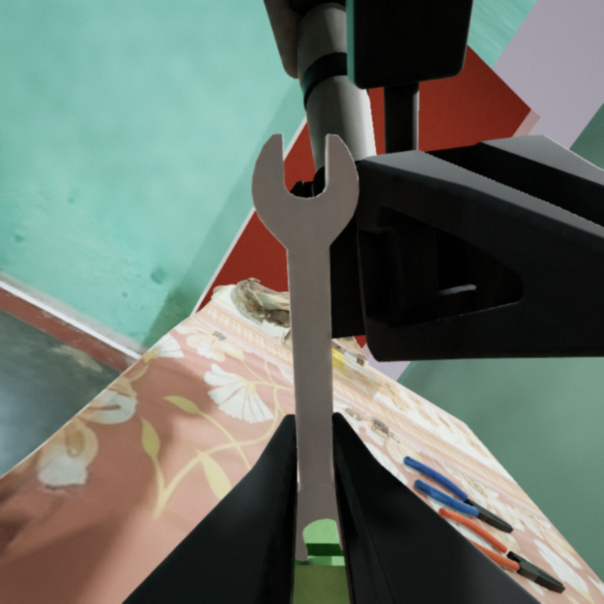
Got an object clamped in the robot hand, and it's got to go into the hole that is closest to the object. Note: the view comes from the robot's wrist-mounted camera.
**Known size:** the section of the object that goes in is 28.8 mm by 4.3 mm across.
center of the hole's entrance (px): (344, 549)
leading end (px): (319, 552)
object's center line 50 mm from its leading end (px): (313, 432)
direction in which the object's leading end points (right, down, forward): [0.05, 0.97, 0.24]
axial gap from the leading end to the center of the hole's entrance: 2.2 mm
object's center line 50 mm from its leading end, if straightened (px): (321, 424)
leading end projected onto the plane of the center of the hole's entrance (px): (319, 557)
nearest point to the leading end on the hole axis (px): (344, 544)

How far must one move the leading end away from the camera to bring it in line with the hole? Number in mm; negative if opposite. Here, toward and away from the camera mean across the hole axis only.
4.3

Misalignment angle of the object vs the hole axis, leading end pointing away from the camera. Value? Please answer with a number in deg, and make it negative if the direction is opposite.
6

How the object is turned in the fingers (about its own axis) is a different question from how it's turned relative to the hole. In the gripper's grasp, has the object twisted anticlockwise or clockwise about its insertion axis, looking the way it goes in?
Anticlockwise

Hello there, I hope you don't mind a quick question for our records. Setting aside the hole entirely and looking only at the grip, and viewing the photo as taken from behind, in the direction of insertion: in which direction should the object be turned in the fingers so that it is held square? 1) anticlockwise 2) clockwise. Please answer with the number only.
2

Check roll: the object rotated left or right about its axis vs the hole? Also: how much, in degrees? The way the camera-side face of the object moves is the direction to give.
right, 10 degrees

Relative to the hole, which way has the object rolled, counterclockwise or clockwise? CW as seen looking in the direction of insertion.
counterclockwise

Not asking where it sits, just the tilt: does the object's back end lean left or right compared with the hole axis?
left
